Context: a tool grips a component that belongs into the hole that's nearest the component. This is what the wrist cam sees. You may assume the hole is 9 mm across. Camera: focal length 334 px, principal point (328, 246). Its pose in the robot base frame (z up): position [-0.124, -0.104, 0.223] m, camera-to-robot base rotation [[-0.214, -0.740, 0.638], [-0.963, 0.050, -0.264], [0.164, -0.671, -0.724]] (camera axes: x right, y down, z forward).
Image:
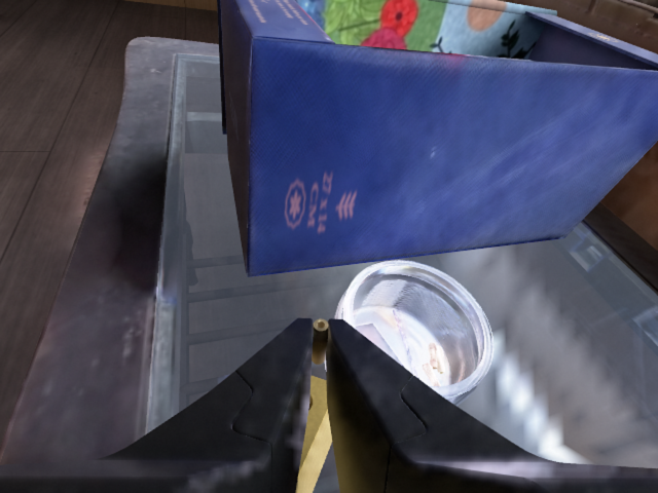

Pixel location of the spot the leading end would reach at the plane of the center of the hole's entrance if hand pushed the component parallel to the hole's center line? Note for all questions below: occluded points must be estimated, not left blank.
(314, 401)
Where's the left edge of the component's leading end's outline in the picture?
(310, 358)
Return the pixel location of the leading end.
(318, 358)
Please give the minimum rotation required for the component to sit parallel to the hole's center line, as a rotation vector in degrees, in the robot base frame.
[3, 13, -1]
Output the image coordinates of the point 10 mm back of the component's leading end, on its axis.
(319, 337)
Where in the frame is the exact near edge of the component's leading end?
(317, 365)
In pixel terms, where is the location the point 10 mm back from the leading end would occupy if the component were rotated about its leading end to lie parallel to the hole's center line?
(320, 330)
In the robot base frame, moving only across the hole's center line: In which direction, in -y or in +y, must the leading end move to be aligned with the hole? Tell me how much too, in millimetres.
5 mm +y
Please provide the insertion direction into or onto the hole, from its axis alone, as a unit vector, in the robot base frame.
[-0.37, 0.00, -0.93]
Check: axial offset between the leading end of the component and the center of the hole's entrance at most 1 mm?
no
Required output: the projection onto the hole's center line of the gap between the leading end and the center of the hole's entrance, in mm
17
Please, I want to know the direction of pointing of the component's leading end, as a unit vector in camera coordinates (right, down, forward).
[-0.07, 0.77, 0.64]
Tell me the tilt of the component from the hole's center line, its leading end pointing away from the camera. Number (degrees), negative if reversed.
+14
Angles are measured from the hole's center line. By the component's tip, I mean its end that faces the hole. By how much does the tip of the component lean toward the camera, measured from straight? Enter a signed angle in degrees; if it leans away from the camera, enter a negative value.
-14°
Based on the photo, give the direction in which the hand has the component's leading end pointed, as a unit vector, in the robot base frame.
[-0.15, -0.06, -0.99]
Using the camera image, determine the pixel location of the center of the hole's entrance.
(297, 401)
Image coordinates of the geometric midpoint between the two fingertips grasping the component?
(316, 337)
